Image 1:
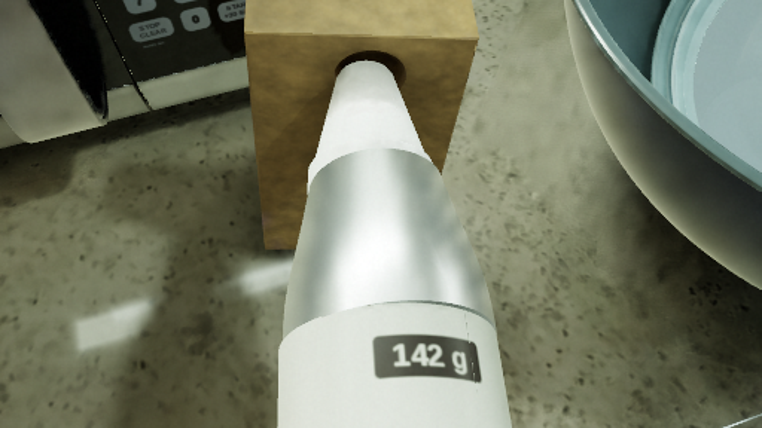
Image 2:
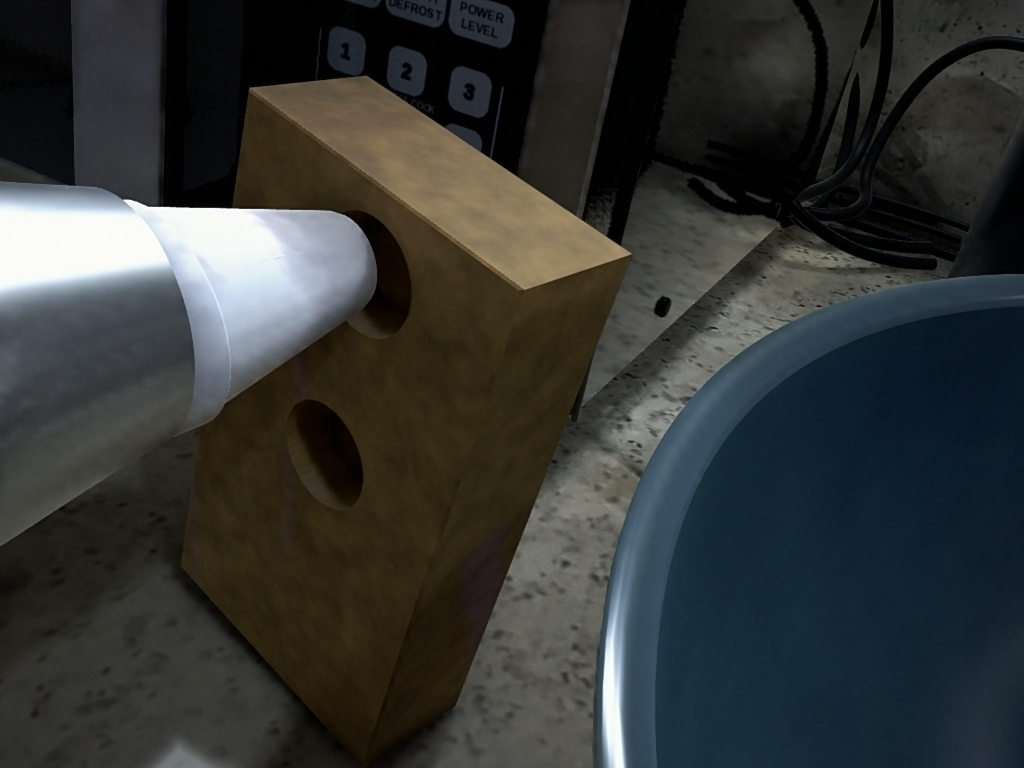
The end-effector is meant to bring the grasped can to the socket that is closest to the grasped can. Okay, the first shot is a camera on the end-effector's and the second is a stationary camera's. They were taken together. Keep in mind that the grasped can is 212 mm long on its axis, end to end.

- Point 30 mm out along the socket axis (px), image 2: (221, 314)
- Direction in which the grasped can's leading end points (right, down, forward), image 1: [-0.07, -0.84, 0.54]
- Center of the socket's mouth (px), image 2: (365, 275)
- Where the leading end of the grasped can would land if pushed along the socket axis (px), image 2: (360, 258)
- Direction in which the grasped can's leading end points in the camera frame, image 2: [0.66, -0.28, 0.70]

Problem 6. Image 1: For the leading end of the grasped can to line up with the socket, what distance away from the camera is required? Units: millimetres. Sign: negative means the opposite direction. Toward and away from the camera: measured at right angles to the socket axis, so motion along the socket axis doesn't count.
3
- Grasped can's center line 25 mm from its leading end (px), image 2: (231, 292)
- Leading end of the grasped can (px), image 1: (364, 76)
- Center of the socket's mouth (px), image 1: (370, 76)
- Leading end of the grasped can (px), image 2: (351, 260)
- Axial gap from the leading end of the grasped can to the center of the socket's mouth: 2 mm
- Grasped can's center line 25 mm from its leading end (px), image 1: (369, 137)
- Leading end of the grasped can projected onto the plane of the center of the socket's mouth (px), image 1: (364, 71)
